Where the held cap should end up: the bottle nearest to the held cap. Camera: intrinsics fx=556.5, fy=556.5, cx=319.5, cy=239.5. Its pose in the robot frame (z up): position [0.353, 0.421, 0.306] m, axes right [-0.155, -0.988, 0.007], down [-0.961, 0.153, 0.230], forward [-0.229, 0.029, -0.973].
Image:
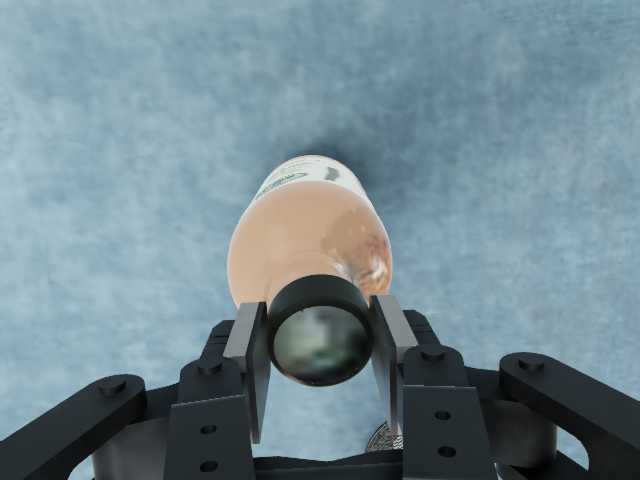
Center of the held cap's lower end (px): [319, 316]
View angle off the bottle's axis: 20 degrees
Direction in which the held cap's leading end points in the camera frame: [-0.01, -0.42, 0.91]
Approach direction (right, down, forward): [-0.01, -0.23, 0.97]
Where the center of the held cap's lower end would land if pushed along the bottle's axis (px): [318, 307]
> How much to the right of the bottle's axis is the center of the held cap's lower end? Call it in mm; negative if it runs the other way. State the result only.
3.1
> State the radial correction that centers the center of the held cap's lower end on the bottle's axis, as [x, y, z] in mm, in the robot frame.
[-0.2, 3.2, 0.0]
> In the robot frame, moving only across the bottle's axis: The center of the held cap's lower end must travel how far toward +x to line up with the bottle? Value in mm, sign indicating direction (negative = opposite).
-0.2
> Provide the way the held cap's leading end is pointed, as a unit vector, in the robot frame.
[0.20, -0.03, -0.98]
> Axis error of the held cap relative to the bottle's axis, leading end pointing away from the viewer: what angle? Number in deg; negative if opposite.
-12
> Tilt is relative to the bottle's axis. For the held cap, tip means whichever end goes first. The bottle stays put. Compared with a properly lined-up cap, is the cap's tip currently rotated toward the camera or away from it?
The tip is rotated 12° toward the camera.
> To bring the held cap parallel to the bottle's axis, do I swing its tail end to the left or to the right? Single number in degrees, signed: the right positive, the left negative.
0
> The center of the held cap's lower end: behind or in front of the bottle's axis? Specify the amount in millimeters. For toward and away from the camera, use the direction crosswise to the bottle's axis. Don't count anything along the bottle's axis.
0.7 mm in front
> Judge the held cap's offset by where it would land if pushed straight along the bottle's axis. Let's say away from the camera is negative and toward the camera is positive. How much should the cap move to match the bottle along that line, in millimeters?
-0.7 mm
